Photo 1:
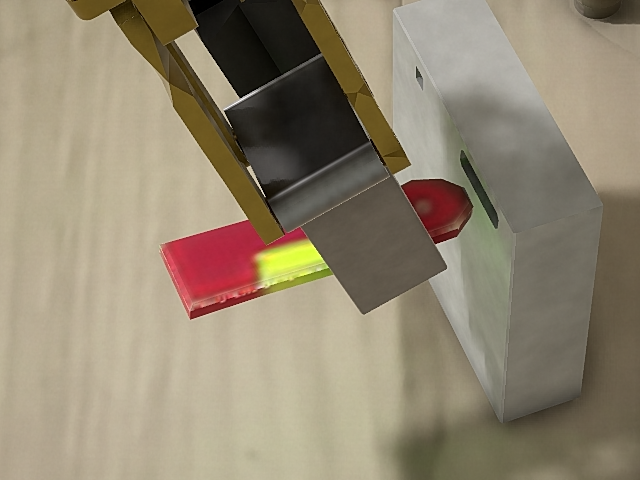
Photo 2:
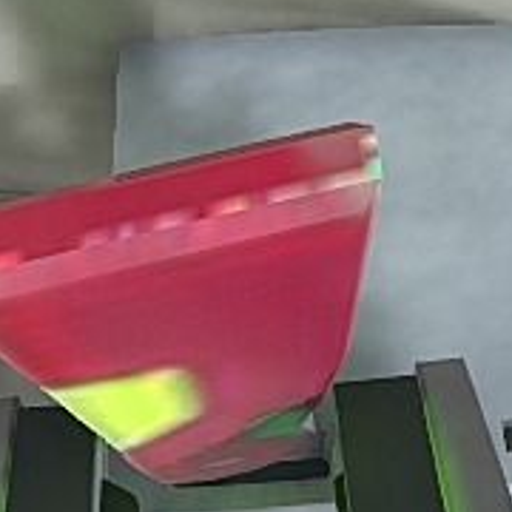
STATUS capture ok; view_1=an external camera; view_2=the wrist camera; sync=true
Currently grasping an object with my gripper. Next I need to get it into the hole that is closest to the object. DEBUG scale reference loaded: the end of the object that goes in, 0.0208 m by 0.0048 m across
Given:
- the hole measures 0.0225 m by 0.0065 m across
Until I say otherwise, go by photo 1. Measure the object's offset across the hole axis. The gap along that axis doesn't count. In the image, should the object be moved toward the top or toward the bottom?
Top

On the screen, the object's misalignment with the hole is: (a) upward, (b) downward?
(b) downward

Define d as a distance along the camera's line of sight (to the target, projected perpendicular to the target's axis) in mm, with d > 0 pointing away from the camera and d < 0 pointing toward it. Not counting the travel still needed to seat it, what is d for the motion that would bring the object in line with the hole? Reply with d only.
1.5

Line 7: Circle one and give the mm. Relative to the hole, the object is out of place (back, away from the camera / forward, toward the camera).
Forward, toward the camera, 1.5 mm

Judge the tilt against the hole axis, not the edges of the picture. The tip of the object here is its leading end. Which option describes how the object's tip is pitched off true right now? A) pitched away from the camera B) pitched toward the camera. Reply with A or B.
A

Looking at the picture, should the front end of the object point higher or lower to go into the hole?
higher

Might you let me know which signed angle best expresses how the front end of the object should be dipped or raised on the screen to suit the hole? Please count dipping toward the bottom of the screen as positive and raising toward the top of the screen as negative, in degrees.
-2°
